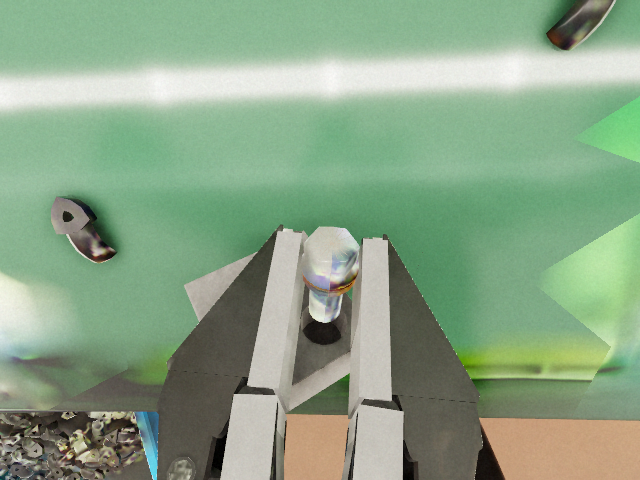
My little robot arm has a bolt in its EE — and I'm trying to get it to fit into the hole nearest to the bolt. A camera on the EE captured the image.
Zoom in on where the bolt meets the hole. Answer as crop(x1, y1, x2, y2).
crop(240, 230, 390, 380)
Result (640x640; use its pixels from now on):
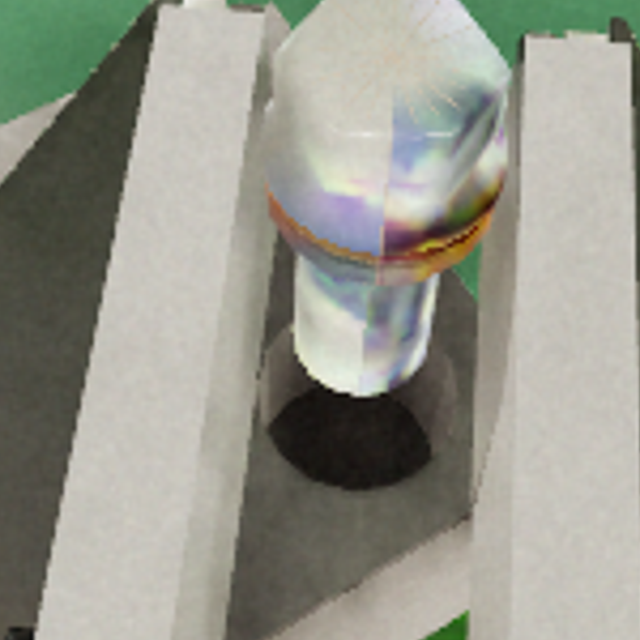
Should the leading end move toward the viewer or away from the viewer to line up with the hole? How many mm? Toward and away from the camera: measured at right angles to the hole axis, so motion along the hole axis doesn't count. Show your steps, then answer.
Leading end at [360, 341], hole at [357, 391]
Gap along the axis ≈ 10.5 mm
Pushed straight in, it lands at [352, 393]
Its miss has a component of 3.1 px toward the viewer
Scale that way ≈ 12.31 px/mm
Offset = 3.1 / 12.31 = 0.3 mm
So: Away, 0.3 mm
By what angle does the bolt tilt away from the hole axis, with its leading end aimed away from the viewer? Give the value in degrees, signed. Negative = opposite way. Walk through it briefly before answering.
Leading end at [360, 341]
30 mm back along its center line: [391, 65]
If it were straight, that would be at [390, 132]
The difference has a component of 69.5 px away from the viewer
At about 15.13 px/mm, that's 69.5 / 15.13 = 4.6 mm
Its back end leans asin(4.6 / 30) = 9° that way, so its leading end points toward the viewer
So: -9
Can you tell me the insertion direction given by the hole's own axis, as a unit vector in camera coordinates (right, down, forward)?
[-0.05, 0.55, 0.83]
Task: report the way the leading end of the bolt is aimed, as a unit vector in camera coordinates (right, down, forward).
[-0.05, 0.67, 0.74]
